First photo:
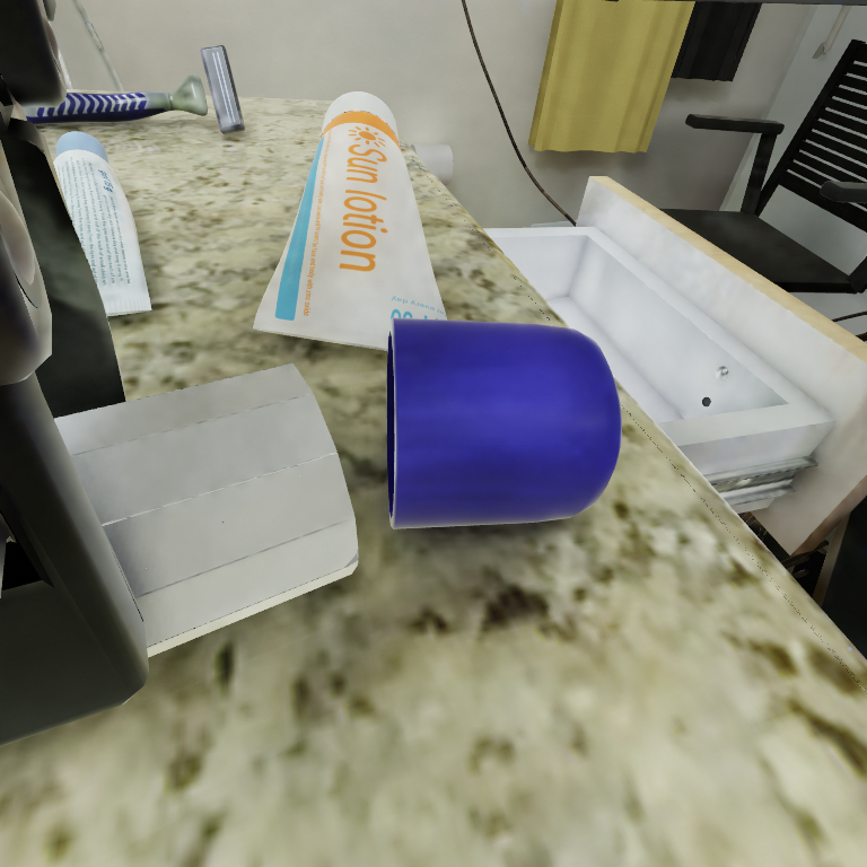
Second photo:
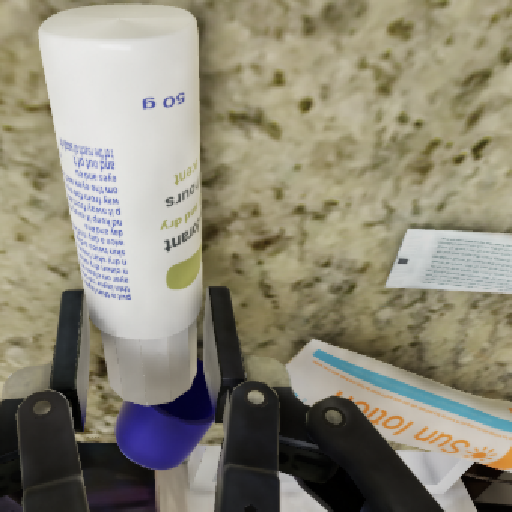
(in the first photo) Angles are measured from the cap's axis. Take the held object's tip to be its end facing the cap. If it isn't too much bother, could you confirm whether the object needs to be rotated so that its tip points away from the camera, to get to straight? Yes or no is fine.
No
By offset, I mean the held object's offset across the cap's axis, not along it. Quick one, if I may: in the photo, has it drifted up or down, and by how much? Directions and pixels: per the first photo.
Down, 7.2 mm
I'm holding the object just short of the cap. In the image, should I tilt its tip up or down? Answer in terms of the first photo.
Down
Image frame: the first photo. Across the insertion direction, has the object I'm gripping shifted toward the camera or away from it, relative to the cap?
It has shifted toward the camera.
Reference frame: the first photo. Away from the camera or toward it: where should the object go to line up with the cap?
Away from it
